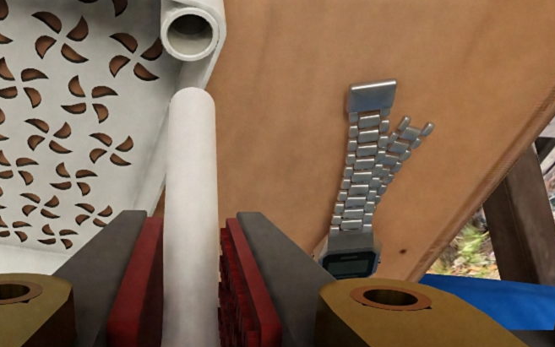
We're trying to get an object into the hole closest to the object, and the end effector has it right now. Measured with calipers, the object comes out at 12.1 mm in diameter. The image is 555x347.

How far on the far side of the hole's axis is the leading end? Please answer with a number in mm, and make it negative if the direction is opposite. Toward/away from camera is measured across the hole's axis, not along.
6
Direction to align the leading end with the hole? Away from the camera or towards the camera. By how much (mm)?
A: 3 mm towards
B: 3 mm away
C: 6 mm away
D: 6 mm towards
D
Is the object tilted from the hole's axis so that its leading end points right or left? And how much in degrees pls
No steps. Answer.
Right, 1.0°
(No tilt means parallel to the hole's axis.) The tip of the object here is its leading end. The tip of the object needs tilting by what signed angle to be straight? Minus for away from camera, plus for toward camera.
+8.7°
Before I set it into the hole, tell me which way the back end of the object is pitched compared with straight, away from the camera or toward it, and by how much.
Toward the camera by 8.7°
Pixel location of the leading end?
(192, 107)
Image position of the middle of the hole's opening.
(190, 36)
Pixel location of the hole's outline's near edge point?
(189, 14)
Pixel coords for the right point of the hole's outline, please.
(212, 35)
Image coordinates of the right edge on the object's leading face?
(214, 107)
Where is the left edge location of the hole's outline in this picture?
(167, 37)
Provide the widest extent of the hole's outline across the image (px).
45 px
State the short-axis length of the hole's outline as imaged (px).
41 px
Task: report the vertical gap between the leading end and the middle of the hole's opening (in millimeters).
20 mm
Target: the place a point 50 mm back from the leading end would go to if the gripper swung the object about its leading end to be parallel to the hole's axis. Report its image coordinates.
(195, 266)
